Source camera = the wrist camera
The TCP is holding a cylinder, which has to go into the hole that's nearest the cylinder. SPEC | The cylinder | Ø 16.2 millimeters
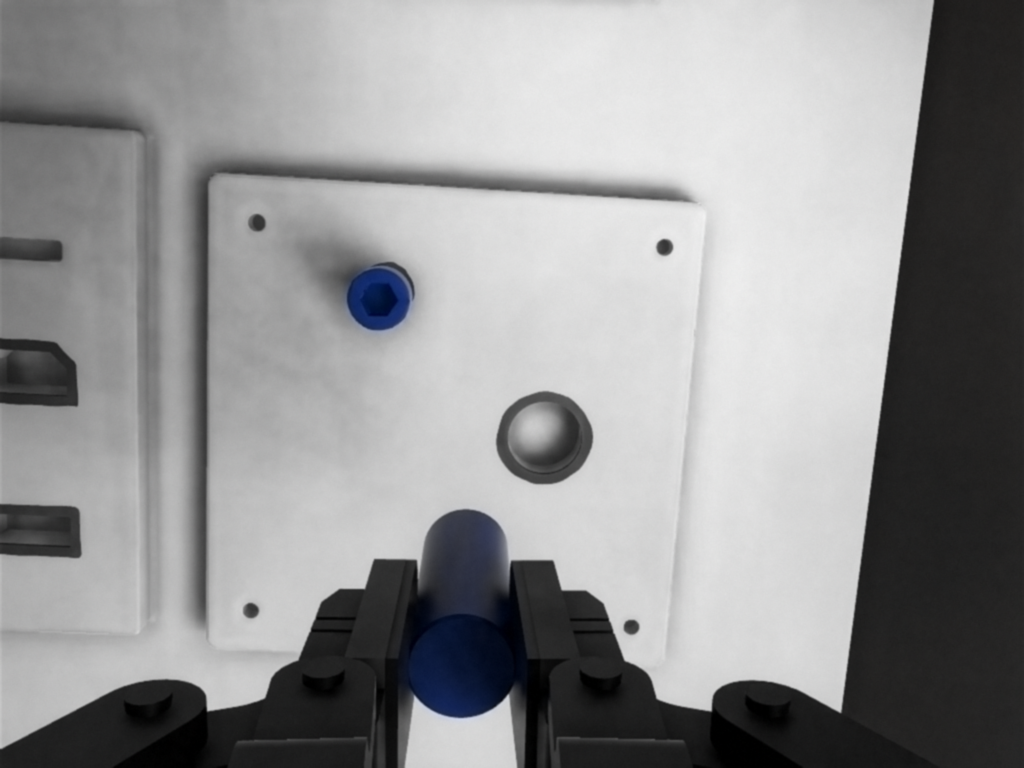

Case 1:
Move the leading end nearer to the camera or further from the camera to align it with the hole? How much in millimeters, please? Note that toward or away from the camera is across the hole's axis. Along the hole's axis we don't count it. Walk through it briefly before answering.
Leading end at [465, 548], hole at [544, 438]
Gap along the axis ≈ 38.1 mm
Pushed straight in, it lands at [468, 491]
Its miss has a component of 46.1 px further from the camera
Scale that way ≈ 4.19 px/mm
Offset = 46.1 / 4.19 = 11.0 mm
Final answer: nearer, 11.0 mm

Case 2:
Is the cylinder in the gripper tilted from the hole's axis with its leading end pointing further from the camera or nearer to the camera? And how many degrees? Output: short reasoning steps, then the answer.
If it were straight, the cylinder would be seen about 20° from end-on
It's seen about 20° from end-on
Its rear end leans 20 - 20 = 0°
Final answer: 0°

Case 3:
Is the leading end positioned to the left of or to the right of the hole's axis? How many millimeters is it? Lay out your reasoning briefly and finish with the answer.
Leading end at [465, 548], hole at [544, 438]
Gap along the axis ≈ 38.1 mm
Pushed straight in, it lands at [468, 491]
Its miss has a component of 81.1 px to the left
Scale that way ≈ 4.33 px/mm
Offset = 81.1 / 4.33 = 18.7 mm
Final answer: left, 18.7 mm

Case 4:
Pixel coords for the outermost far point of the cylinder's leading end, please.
[469, 588]

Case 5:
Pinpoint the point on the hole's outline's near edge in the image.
[541, 401]

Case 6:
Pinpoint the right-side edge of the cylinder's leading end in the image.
[507, 544]

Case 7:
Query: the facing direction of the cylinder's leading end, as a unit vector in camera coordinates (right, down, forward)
[-0.03, -0.19, 0.98]

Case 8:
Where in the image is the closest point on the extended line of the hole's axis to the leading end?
[557, 485]

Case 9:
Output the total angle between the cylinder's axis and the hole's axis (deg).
0°
